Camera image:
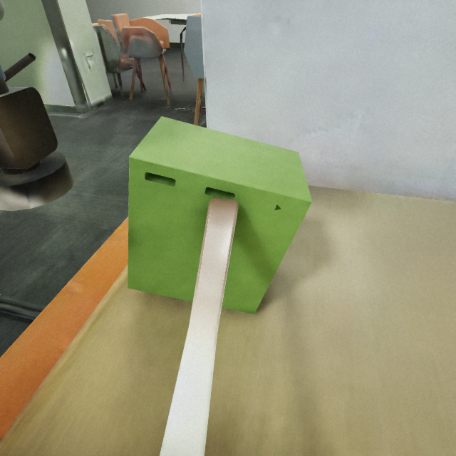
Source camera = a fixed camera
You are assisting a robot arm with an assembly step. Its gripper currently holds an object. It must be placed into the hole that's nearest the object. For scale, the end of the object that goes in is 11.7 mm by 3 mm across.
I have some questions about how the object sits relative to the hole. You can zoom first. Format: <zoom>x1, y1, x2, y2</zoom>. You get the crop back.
<zoom>150, 170, 260, 280</zoom>
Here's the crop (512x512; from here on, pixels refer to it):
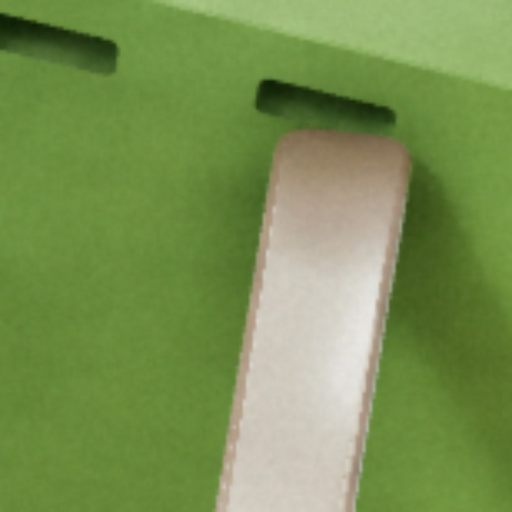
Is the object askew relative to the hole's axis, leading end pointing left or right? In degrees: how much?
0°
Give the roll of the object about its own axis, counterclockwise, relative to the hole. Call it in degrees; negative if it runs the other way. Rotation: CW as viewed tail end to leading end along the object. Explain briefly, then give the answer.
Across its leading end, its midline runs from (284, 137) to (407, 149)
Matched to the hole, that would run from (285, 128) to (405, 157)
So it's rolled about 10° counterclockwise
=> 10
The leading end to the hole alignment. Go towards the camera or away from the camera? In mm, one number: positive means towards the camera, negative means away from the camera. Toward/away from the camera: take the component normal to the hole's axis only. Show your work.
Leading end at (345, 143), hole at (325, 110)
Gap along the axis ≈ 1.2 mm
Pushed straight in, it lands at (346, 135)
Its miss has a component of 20.9 px away from the camera
Scale that way ≈ 9.62 px/mm
Offset = 20.9 / 9.62 = 2.2 mm
=> 2.2
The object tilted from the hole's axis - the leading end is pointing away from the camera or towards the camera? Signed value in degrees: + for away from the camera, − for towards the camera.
2
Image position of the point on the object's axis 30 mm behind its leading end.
(308, 371)
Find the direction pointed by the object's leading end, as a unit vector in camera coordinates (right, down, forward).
[0.08, -0.60, 0.79]
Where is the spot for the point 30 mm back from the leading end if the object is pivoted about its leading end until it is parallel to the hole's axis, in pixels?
(308, 380)
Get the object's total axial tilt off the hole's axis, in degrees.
2°
